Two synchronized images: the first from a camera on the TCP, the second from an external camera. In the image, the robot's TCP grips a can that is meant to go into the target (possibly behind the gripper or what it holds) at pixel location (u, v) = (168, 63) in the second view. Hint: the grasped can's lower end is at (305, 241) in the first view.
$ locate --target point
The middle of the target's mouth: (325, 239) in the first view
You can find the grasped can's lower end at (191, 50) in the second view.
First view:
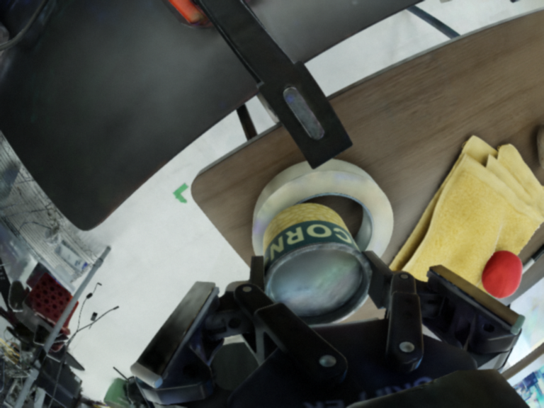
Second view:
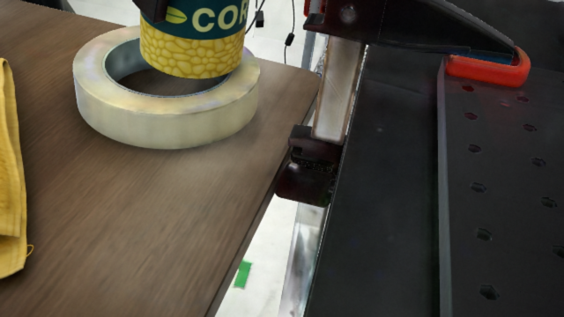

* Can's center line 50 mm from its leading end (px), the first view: (317, 285)
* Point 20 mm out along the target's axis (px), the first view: (330, 255)
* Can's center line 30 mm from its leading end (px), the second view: (194, 7)
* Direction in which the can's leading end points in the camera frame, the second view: [-0.16, 0.74, 0.65]
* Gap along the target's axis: 4.8 mm
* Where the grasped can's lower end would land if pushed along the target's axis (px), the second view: (191, 57)
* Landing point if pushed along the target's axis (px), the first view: (304, 238)
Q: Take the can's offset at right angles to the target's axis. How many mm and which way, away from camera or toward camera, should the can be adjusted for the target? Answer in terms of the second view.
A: 8.2 mm toward the camera.
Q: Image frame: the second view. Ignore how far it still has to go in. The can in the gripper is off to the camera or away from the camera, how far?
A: Away from the camera, 8.2 mm.
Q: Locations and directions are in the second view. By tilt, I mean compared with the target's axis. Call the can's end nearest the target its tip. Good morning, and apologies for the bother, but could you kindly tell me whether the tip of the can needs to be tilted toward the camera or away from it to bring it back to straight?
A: Toward
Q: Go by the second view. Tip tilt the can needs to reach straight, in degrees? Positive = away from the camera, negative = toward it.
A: -4°
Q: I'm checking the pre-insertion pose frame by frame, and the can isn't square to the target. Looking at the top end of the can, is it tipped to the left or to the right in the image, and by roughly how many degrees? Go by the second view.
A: To the right, about 2°
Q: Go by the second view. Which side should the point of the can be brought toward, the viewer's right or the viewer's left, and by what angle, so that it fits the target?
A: The viewer's right, 2°
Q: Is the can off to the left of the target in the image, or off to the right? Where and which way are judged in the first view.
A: It's off to the left.
